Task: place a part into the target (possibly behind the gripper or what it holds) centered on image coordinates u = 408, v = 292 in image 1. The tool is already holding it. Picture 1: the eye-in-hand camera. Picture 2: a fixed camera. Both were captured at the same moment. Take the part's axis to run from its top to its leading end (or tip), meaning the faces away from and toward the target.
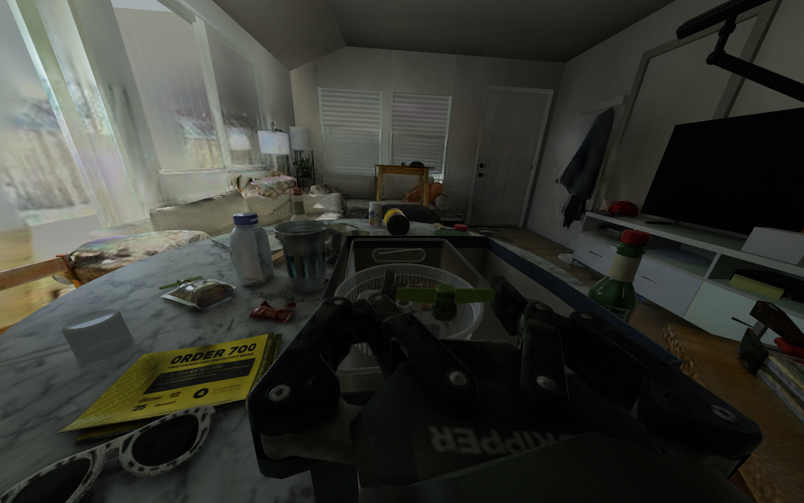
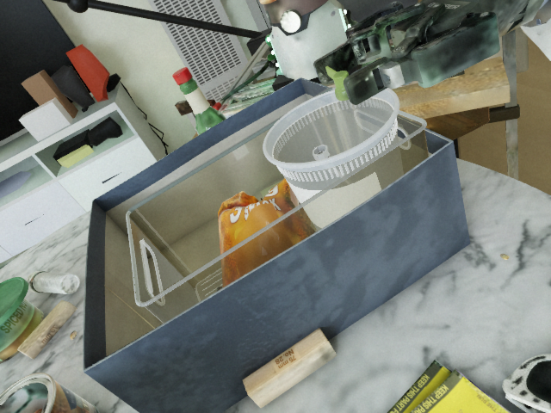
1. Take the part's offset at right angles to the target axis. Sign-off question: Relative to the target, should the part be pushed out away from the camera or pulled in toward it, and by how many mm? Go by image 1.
Out away from the camera, 26 mm
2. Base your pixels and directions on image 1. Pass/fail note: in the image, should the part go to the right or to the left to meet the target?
To the left
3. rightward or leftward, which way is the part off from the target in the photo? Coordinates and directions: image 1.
rightward
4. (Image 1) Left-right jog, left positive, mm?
27 mm
